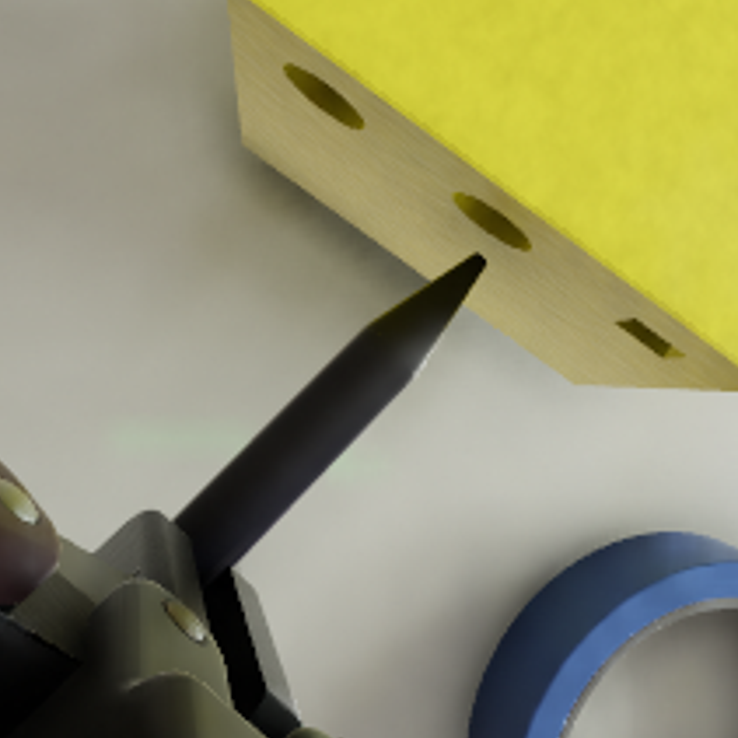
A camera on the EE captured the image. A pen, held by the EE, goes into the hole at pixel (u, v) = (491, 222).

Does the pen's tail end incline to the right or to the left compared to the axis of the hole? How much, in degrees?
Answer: left, 9°
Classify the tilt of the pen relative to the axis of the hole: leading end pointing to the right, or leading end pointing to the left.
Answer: right
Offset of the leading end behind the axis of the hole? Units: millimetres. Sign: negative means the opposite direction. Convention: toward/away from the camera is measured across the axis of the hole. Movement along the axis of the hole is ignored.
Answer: 12
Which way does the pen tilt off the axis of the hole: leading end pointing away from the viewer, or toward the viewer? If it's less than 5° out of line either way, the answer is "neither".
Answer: away
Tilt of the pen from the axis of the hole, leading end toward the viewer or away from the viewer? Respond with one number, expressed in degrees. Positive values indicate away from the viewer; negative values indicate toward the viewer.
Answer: 8
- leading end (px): [480, 258]
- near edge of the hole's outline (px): [498, 211]
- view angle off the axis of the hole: 76°
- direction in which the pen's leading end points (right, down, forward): [0.66, -0.70, 0.27]
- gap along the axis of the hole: 2 mm
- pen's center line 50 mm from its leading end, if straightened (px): [273, 556]
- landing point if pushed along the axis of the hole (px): [490, 245]
